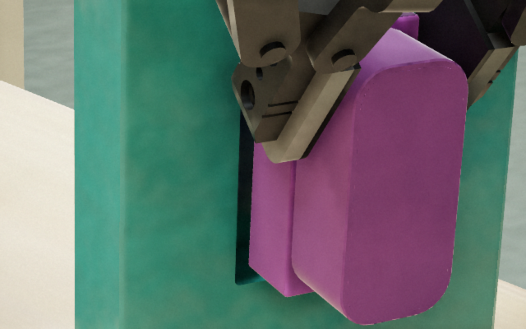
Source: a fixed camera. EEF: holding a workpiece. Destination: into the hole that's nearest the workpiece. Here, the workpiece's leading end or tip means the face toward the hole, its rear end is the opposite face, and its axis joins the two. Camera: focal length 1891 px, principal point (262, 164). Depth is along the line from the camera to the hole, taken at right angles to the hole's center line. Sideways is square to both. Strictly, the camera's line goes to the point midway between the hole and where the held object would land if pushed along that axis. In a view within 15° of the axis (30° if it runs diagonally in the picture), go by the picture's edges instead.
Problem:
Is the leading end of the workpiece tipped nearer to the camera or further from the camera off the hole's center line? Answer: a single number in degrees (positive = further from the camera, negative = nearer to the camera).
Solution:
-1
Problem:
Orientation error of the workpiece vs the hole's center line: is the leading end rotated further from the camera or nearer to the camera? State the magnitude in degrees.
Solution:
1° nearer
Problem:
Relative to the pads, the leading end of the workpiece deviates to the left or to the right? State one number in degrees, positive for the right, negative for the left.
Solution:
0
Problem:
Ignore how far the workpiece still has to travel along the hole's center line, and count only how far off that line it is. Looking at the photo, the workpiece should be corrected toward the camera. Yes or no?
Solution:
No
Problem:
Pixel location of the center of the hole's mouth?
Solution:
(307, 138)
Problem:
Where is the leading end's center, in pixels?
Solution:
(312, 131)
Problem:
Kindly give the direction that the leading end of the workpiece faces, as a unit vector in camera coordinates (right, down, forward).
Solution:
[-0.48, -0.36, 0.80]
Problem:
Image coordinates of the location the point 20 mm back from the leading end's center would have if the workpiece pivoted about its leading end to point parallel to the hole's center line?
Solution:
(357, 160)
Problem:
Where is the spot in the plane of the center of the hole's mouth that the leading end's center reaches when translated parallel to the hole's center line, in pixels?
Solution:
(306, 127)
